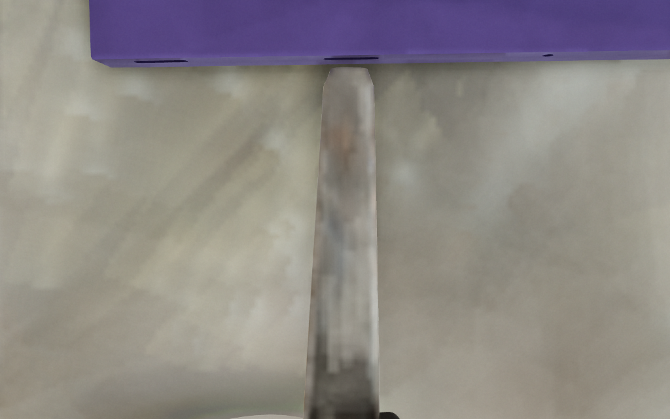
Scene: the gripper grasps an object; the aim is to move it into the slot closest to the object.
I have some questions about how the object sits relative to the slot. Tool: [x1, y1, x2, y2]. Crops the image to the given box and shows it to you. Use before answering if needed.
[290, 40, 500, 250]
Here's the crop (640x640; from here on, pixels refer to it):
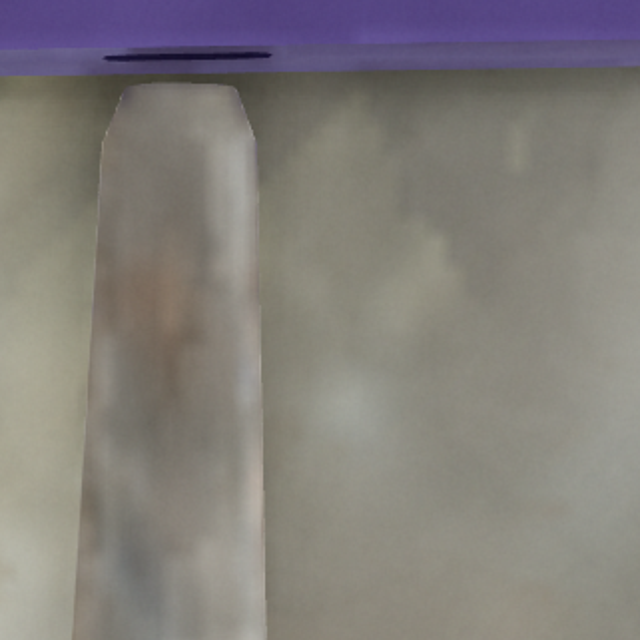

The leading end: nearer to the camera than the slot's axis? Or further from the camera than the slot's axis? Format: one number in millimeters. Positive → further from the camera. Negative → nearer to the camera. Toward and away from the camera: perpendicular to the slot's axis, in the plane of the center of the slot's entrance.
-1.7

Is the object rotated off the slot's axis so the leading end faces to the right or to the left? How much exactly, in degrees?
right, 1°

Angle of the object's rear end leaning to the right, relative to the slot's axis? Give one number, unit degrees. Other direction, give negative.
-1

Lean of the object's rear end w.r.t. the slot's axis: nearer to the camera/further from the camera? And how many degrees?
nearer, 11°

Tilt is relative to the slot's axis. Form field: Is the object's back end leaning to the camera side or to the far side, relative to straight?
The back end leans 11° to the camera side.
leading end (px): (180, 86)
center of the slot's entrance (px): (187, 56)
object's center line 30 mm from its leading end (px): (171, 504)
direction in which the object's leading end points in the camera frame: [0.02, -0.99, 0.13]
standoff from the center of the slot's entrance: 2.4 mm
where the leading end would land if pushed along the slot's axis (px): (180, 52)
